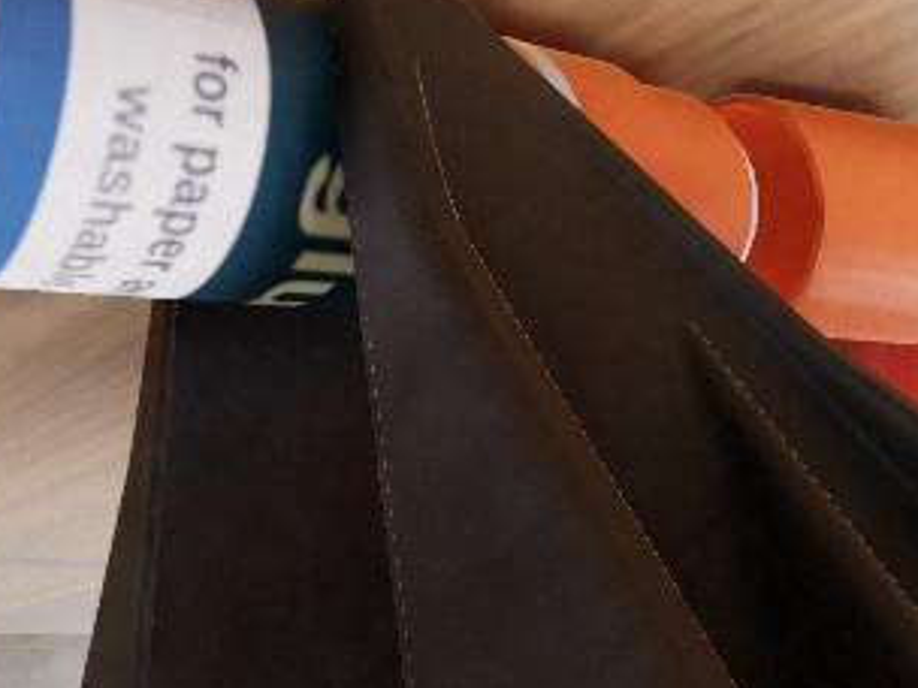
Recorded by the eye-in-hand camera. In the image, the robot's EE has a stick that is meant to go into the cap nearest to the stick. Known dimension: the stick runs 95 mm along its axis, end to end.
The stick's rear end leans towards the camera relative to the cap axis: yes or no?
yes

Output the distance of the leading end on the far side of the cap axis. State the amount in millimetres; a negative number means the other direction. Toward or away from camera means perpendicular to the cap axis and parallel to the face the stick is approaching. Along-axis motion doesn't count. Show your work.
Leading end at [677, 203], cap at [733, 208]
Gap along the axis ≈ 10.0 mm
Pushed straight in, it lands at [750, 213]
Its miss has a component of 18.2 px towards the camera
Scale that way ≈ 6.67 px/mm
Offset = 18.2 / 6.67 = 2.7 mm
Answer: -2.7

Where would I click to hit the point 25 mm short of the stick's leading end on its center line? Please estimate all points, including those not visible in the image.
[503, 177]

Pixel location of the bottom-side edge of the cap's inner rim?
[726, 317]

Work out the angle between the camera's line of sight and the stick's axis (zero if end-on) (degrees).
39

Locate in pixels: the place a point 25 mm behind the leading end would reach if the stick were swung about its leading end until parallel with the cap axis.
[472, 177]

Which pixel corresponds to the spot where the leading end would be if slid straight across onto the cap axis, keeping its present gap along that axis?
[660, 199]
